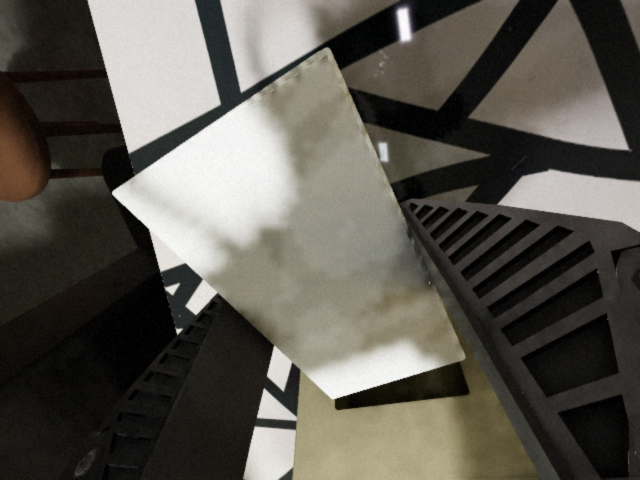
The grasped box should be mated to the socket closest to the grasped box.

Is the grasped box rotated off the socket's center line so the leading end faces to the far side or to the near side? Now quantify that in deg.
8° to the near side
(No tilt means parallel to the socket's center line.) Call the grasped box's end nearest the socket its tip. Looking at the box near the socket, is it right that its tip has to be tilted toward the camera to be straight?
No
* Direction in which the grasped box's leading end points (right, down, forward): [0.49, 0.72, 0.50]
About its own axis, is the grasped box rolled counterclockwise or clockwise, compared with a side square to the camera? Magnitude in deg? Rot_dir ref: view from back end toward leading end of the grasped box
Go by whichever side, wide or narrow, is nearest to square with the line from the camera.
15° clockwise
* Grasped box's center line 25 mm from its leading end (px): (357,280)
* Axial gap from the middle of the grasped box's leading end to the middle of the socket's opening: 14.3 mm
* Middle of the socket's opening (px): (384,325)
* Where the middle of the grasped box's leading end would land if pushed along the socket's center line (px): (385,325)
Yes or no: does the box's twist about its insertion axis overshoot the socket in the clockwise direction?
No
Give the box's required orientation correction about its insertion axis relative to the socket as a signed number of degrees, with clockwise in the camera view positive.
7°
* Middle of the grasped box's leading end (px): (377,312)
